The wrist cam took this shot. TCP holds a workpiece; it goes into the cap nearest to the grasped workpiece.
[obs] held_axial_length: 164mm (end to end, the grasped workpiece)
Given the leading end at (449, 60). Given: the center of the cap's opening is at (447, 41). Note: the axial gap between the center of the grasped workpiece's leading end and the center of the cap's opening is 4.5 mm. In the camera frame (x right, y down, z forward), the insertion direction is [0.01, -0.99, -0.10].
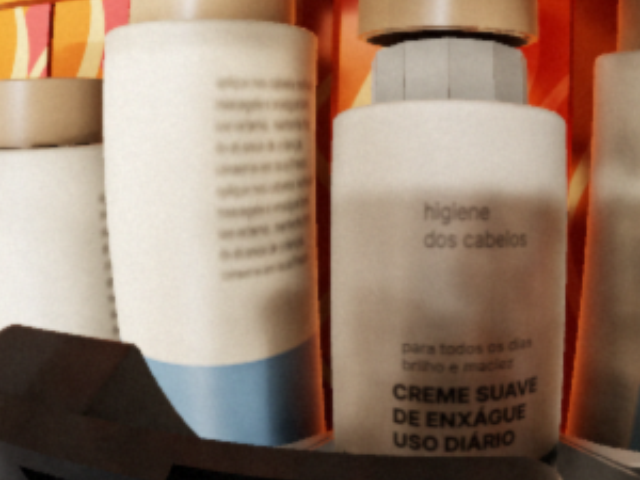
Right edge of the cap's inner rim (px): (528, 43)
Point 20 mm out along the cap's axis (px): (446, 120)
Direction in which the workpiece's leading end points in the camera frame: [0.01, -1.00, 0.07]
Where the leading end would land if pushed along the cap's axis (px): (449, 43)
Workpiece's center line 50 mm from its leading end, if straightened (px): (447, 252)
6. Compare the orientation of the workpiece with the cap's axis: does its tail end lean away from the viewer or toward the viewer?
Toward
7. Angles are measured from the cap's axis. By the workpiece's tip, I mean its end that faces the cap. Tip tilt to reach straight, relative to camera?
10° toward the camera.
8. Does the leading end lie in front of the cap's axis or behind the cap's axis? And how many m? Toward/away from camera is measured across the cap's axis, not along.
Hard to tell from this view: somewhere between 0.006 m in front and 0.012 m behind. A closer look or another angle would help.
